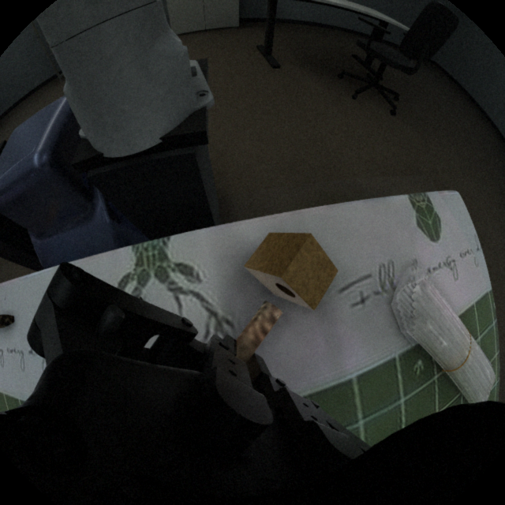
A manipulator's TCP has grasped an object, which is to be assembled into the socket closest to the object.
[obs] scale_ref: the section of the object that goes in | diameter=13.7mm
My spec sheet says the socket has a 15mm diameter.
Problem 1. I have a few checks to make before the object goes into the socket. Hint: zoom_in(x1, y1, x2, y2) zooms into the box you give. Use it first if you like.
zoom_in(210, 250, 330, 370)
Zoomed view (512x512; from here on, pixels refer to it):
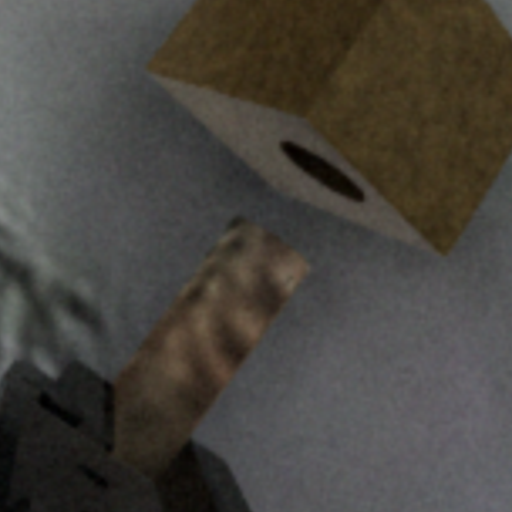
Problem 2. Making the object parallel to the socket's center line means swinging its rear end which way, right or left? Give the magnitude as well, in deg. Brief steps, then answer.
Leading end at (273, 240)
30 mm back along its center line: (152, 406)
If it were straight, that would be at (152, 406)
The difference has a component of 0.3 px right
At about 6.94 px/mm, that's 0.3 / 6.94 = 0.0 mm
Its rear end leans asin(0.0 / 30) = 0° that way
=> 0°
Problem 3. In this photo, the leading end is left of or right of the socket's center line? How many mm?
left, 0.1 mm
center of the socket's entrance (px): (322, 171)
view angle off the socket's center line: 78°
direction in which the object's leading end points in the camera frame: [0.59, -0.77, 0.27]
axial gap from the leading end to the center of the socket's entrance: 12.0 mm
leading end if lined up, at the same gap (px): (275, 239)
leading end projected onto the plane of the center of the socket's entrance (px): (319, 174)
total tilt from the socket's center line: 0°
